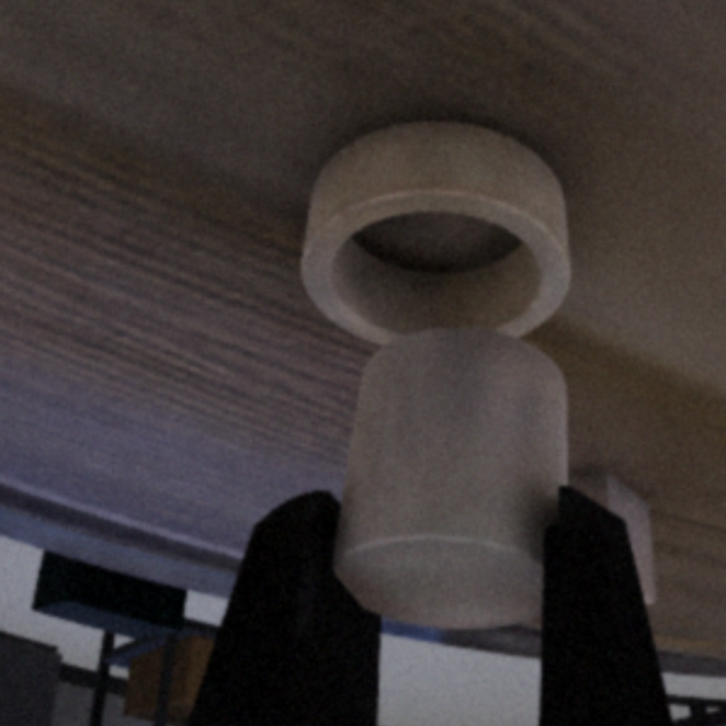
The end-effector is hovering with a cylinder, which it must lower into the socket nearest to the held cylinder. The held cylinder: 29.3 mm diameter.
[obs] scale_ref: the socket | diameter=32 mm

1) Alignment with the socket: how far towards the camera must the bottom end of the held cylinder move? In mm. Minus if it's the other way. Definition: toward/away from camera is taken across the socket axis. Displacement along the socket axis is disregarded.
0.0

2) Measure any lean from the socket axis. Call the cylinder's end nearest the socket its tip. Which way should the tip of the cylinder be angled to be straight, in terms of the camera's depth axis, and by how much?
Toward the camera, 6°
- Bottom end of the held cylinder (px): [463, 390]
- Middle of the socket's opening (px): [435, 283]
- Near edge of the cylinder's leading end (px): [467, 325]
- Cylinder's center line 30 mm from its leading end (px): [448, 584]
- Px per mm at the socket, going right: 6.5
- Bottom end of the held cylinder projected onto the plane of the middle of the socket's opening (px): [465, 284]
